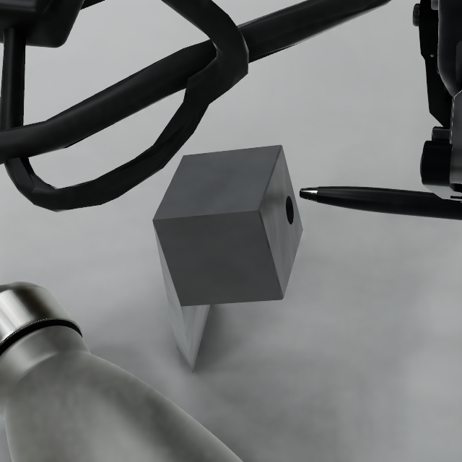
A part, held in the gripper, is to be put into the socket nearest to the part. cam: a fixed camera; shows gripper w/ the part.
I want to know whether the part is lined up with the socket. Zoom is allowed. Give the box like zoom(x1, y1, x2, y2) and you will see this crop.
zoom(280, 140, 390, 250)
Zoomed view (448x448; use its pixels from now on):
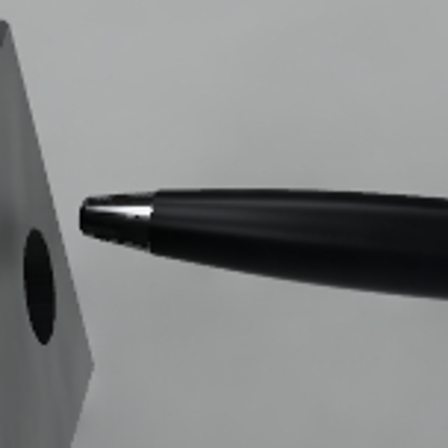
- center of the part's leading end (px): (81,215)
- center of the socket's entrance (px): (39,286)
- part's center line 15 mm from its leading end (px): (246,231)
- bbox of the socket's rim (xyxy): [23, 228, 55, 344]
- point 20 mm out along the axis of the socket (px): (260,266)
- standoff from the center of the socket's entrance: 3.5 mm
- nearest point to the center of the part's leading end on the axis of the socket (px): (77,282)
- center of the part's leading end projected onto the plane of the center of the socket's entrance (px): (44,219)

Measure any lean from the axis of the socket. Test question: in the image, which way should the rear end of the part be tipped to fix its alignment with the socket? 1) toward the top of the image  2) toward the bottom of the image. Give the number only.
1

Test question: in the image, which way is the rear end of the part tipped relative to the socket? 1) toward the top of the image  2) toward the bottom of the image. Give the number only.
2

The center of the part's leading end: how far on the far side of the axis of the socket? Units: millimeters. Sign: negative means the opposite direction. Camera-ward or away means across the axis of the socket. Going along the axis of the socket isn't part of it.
+3.8

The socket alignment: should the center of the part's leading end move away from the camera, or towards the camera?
towards

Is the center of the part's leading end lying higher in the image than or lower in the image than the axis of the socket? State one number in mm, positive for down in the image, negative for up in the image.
-5.9
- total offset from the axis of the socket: 7.0 mm
